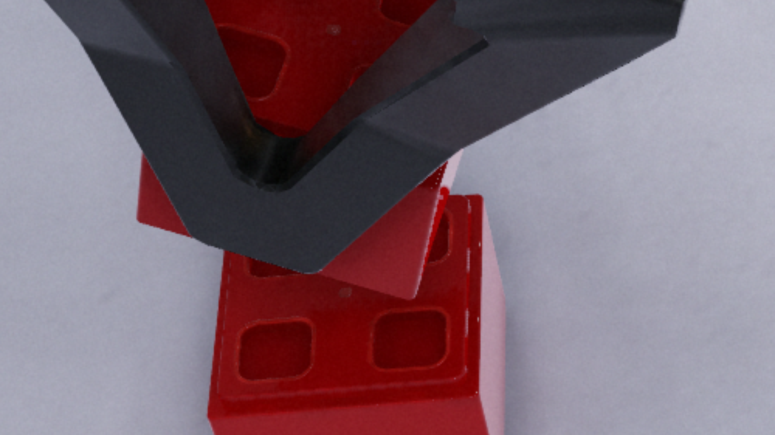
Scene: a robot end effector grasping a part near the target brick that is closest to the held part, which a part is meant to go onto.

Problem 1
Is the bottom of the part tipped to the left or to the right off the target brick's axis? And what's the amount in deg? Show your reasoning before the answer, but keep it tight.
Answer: Bottom at x=312, y=156
20 mm back along its center line: x=332, y=35
If it were straight, that would be at x=275, y=24
The difference has a component of 51.5 px to the right
At about 9.59 px/mm, that's 51.5 / 9.59 = 5.4 mm
Its upper end leans asin(5.4 / 20) = 16° that way, so its bottom points to the left
Answer: left, 16 degrees
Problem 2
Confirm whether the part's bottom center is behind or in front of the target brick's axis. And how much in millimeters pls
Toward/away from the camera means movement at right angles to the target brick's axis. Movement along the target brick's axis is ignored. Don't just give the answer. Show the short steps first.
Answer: Bottom at x=312, y=156, target brick at x=344, y=292
Gap along the axis ≈ 20.7 mm
Pushed straight on, it lands at x=347, y=279
Its miss has a component of 11.1 px away from the viewer
Scale that way ≈ 6.38 px/mm
Offset = 11.1 / 6.38 = 1.7 mm
Answer: behind, 1.7 mm
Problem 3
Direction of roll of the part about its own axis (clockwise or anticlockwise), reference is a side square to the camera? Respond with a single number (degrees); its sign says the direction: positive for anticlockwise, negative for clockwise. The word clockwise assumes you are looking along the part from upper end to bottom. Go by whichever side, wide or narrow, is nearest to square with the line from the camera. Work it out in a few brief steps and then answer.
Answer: Across its bottom, its midline runs from x=177, y=117 to x=448, y=195
Square to the camera, that would run from x=172, y=133 to x=452, y=179
So it's rolled about 9° clockwise
Answer: -9
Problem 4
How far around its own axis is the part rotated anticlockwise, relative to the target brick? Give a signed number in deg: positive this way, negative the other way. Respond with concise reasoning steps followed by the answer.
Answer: Across its bottom, its midline runs from x=177, y=117 to x=448, y=195
Matched to the target brick, that would run from x=171, y=141 to x=452, y=171
So it's rolled about 13° clockwise
Answer: -13
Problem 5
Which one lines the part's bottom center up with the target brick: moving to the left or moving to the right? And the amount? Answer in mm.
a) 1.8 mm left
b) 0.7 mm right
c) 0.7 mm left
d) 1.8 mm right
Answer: c
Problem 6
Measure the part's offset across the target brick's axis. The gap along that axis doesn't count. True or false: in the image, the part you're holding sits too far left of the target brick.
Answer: False
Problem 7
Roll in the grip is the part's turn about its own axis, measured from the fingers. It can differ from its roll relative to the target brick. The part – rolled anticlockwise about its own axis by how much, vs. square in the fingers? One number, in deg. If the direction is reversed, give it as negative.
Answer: 0
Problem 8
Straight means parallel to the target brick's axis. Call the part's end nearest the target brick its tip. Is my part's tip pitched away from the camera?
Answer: Yes.
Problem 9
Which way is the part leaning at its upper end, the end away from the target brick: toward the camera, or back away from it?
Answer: Toward the camera
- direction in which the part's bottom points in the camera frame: [-0.13, 0.61, 0.78]
